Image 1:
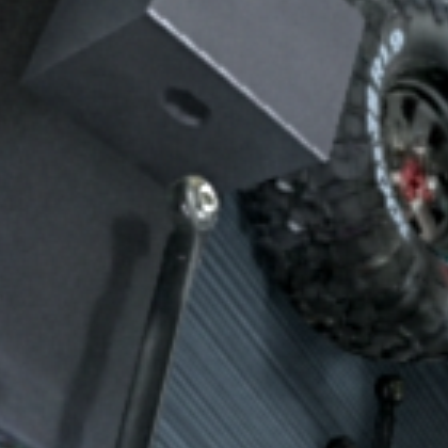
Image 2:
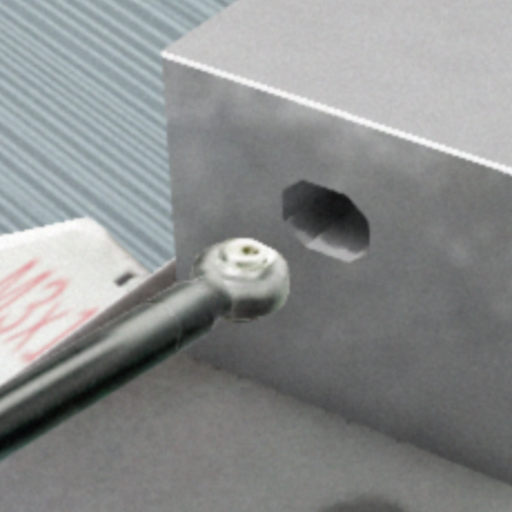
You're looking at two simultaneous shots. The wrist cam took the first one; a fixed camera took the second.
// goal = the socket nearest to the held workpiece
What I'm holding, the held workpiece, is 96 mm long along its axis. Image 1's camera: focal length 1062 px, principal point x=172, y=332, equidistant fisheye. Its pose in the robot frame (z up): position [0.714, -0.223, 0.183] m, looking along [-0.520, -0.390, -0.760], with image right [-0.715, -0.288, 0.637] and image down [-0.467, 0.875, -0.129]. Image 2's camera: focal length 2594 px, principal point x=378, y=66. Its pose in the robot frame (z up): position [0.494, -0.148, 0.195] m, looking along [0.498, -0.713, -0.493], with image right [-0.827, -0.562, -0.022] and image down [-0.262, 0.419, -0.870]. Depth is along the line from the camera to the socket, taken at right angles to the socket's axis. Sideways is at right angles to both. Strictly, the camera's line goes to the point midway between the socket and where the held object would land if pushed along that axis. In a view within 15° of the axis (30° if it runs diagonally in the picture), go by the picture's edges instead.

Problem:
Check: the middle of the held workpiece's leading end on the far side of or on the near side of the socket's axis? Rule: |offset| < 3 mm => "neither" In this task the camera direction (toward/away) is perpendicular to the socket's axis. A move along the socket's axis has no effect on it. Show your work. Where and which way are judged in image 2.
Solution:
Image 2: leading end at x=268, y=262, socket at x=325, y=221
Image 1: leading end at x=196, y=183, socket at x=184, y=107
Let g be the gap along the axis, d the offset away from image 2's camera, and s the offset downward in image 2
s ≈ -0.3 mm
In image 2 it looks 7.0 mm out along the axis: 0.74 g + 0.68 d = 7.0
In image 1 it looks 6.5 mm across the axis (right is positive): -0.96 d + 0.29 s = 6.5
Solving: g = 15.8 mm, d = -6.9 mm
So: near side
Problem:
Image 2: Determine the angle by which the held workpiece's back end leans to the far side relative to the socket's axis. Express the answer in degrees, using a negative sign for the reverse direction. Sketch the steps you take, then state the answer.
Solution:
Leading end at x=268, y=262
30 mm back along its center line: x=75, y=379
If it were straight, that would be at x=75, y=417
The difference has a component of 20.7 px to the near side
At about 6.49 px/mm, that's 20.7 / 6.49 = 3.2 mm
Its back end leans asin(3.2 / 30) = 6° that way, so its leading end points to the far side
So: -6
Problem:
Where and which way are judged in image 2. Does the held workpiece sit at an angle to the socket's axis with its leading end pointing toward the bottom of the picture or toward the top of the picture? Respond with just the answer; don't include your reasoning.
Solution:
down
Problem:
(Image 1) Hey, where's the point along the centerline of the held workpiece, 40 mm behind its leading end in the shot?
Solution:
x=149, y=384
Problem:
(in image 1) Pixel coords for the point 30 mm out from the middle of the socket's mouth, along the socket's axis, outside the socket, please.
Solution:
x=134, y=244
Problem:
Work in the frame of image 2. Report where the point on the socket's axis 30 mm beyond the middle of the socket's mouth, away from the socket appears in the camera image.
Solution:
x=149, y=362
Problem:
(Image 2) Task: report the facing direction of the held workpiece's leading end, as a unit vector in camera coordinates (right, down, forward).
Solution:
[0.55, -0.30, 0.78]
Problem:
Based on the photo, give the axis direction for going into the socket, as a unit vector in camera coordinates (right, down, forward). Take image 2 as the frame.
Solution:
[0.56, -0.42, 0.71]
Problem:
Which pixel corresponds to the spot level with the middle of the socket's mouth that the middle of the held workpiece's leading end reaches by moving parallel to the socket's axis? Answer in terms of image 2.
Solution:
x=358, y=191
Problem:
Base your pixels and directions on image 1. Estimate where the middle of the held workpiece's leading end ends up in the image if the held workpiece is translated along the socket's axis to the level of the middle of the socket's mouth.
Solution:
x=221, y=112
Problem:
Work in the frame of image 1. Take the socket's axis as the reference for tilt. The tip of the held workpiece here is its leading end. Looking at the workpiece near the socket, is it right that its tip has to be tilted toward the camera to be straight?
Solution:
Yes
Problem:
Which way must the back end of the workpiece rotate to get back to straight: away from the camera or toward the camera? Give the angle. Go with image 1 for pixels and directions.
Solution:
Away from the camera, 7°
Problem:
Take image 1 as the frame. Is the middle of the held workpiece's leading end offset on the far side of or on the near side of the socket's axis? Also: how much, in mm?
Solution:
near side, 2.1 mm
